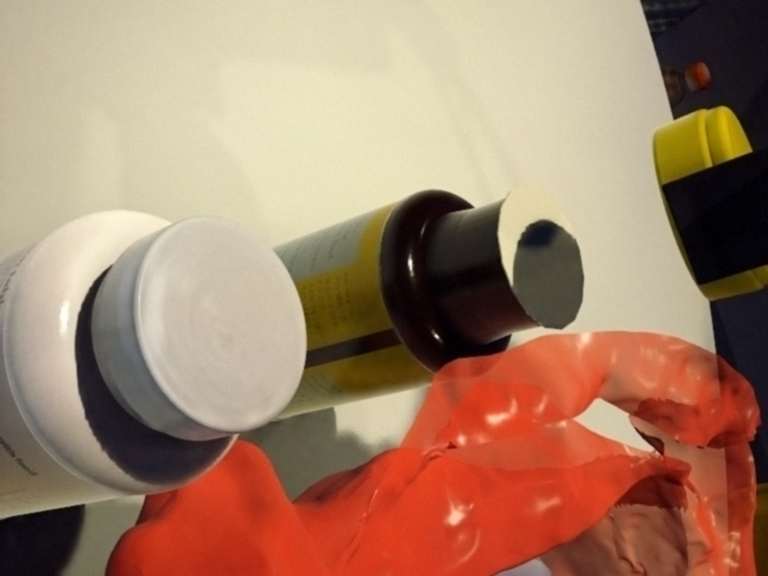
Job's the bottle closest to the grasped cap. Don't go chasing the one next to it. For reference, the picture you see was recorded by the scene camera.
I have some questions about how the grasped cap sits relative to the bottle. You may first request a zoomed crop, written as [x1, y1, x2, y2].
[398, 90, 768, 460]
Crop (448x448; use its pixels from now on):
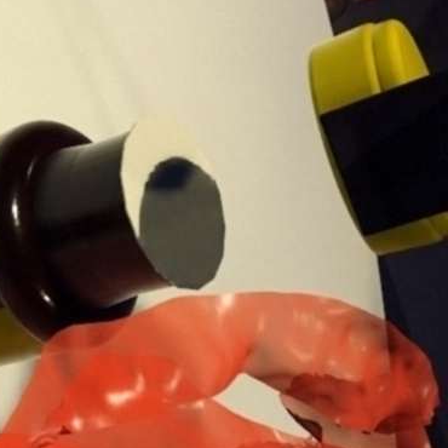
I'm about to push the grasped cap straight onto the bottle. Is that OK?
No. Swing the grasped cap's back end 12° toward the viewer, pivoting on its leading end. Then push it straight on.
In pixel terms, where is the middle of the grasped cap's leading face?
(348, 149)
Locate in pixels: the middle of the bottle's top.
(176, 201)
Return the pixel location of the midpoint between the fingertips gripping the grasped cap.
(357, 165)
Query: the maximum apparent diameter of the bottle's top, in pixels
181 px
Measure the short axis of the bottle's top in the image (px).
93 px
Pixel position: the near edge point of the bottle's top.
(128, 215)
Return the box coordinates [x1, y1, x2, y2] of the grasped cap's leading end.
[307, 45, 386, 254]
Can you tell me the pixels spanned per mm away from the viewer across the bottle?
2.6
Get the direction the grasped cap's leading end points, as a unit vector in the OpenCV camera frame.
[-0.85, 0.28, 0.45]
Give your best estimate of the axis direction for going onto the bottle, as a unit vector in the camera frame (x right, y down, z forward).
[-0.74, 0.22, 0.63]
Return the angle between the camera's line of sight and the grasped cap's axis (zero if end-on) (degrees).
79°
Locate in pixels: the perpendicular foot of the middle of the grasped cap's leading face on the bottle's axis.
(348, 151)
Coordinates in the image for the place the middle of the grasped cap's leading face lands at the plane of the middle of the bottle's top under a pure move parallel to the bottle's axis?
(176, 199)
